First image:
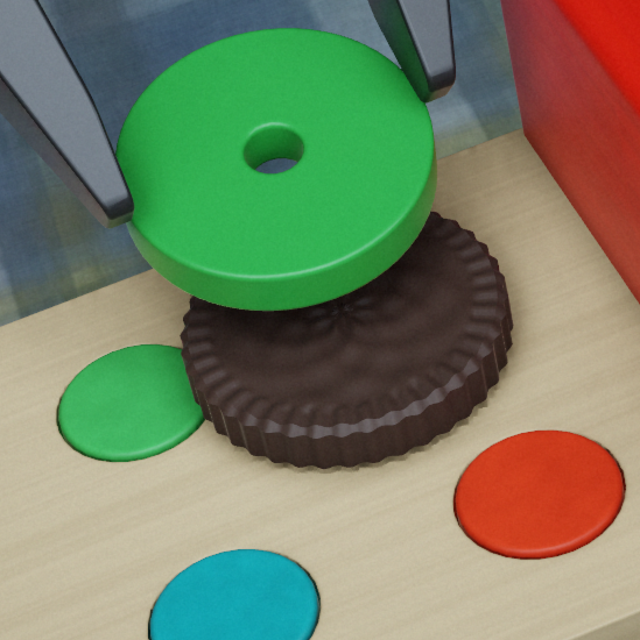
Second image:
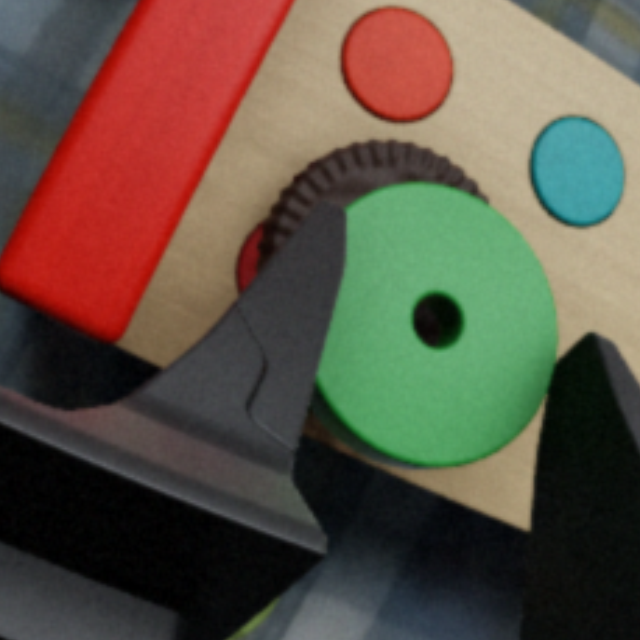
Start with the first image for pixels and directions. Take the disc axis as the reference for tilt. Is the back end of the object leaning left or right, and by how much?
Right, 3°

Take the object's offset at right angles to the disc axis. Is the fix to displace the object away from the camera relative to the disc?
No

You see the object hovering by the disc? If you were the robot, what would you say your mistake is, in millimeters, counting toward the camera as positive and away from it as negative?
-9.5 mm

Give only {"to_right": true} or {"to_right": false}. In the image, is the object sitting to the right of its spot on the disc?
{"to_right": false}

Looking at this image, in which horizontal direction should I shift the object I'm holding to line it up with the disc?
To the right.

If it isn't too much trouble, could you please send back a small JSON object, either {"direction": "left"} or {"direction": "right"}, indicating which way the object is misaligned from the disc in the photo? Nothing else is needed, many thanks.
{"direction": "left"}

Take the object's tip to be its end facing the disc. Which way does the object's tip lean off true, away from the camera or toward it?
Away

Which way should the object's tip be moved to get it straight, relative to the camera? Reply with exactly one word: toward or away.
toward
